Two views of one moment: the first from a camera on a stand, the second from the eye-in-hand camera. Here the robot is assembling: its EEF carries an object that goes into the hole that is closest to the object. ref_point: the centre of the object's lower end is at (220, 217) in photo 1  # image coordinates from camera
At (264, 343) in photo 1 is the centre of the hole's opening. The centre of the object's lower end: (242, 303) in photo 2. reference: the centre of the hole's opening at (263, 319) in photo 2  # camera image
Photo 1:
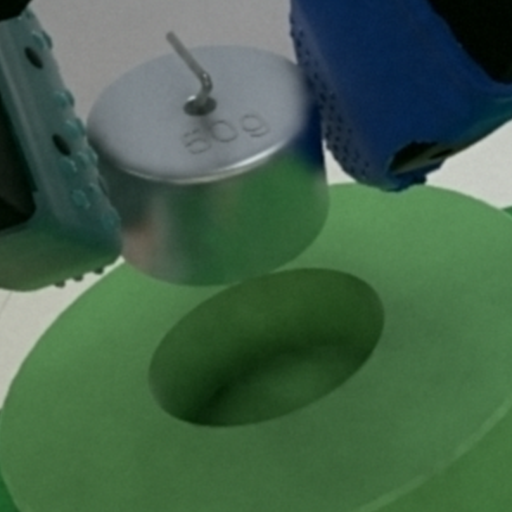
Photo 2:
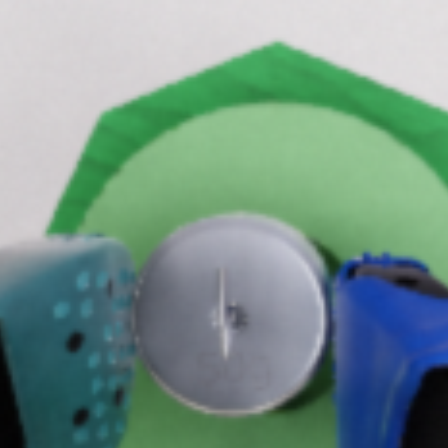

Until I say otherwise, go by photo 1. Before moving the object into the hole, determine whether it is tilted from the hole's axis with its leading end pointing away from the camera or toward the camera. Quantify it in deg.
Away, 9°
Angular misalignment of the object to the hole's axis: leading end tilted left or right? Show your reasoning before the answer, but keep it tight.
Leading end at (220, 217)
20 mm back along its center line: (192, 63)
If it were straight, that would be at (157, 58)
The difference has a component of 29.9 px right
At about 9.76 px/mm, that's 29.9 / 9.76 = 3.1 mm
Its tail end leans asin(3.1 / 20) = 9° that way, so its leading end points left
So: Left
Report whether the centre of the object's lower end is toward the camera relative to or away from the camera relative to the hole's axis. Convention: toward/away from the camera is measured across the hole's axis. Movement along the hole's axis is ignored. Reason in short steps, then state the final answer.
Photo 1: leading end at (220, 217), hole at (264, 343)
Photo 2: leading end at (242, 303), hole at (263, 319)
Let g be the gap along the axis, d the offset away from photo 1's camera, and s the offset to the right in photo 1
s ≈ 0.6 mm
In photo 1 it looks 14.8 mm out along the axis: 0.83 g + 0.56 d = 14.8
In photo 2 it looks -1.5 mm across the axis (down is positive): -1.0 d - 0.05 s = -1.5
Solving: g = 16.8 mm, d = 1.5 mm
So: Away
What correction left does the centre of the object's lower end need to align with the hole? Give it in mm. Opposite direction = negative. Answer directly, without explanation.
0.6
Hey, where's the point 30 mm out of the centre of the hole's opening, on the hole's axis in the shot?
(177, 123)
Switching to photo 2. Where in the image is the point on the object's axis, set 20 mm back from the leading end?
(223, 325)
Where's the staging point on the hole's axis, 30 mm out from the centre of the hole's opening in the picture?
(210, 308)
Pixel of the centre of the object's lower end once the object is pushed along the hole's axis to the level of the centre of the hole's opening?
(268, 310)
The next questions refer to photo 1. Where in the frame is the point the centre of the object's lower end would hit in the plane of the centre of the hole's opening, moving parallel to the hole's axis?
(266, 334)
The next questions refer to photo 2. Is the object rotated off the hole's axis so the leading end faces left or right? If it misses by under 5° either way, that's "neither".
Left
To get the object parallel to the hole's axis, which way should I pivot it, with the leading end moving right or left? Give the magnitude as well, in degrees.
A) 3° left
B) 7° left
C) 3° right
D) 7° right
D
